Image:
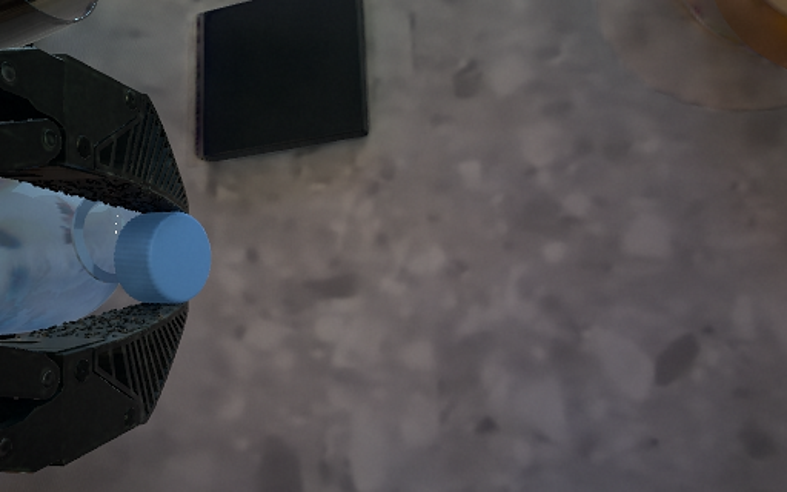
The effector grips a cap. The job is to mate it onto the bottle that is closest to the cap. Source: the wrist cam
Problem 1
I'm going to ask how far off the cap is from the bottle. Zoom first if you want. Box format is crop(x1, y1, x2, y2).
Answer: crop(40, 150, 260, 370)
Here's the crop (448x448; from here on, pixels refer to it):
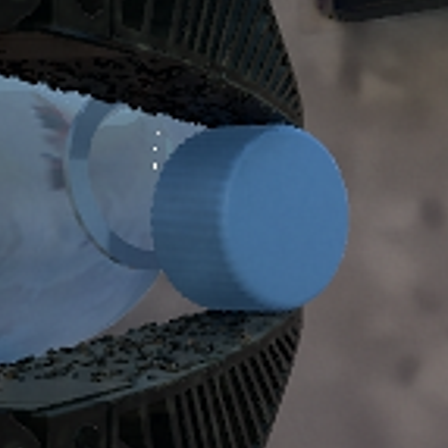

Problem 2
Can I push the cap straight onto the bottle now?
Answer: Not yet. Tilt the cap's back end 4.9 degrees up in the image and 5.1 degrees farther from the camera, pivoting on its leading end. Shift the cap 9 mm up in the image and 1 mm farther from the camera. Then slide it straight on.
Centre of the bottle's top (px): [197, 169]
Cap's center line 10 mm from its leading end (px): [272, 217]
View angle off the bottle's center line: 50.3 degrees
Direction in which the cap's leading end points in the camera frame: [-0.94, 0.02, 0.34]
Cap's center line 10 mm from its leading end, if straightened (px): [275, 212]
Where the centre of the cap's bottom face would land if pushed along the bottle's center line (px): [200, 221]
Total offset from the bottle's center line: 9 mm
